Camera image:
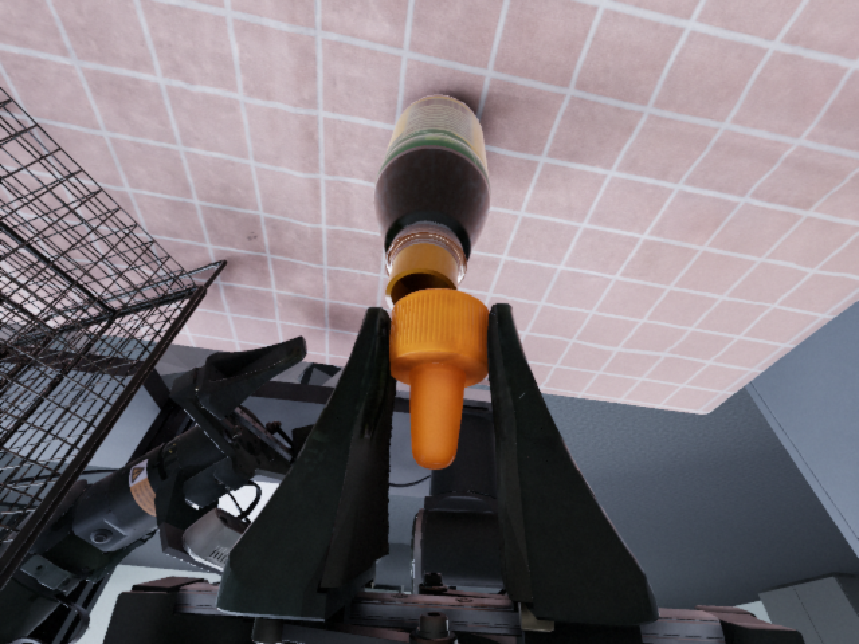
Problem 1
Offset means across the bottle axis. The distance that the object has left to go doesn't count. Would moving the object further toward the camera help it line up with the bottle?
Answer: No
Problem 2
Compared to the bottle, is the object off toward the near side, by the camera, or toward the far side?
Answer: Toward the near side, 2 mm.
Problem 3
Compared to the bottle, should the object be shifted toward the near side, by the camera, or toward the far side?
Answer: Toward the far side, 2 mm.
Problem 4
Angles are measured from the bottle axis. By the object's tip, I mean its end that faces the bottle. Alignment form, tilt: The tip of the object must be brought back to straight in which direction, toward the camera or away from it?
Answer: The tip must be brought back 14° away from the camera.
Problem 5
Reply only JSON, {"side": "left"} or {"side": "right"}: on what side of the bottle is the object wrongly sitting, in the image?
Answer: {"side": "right"}
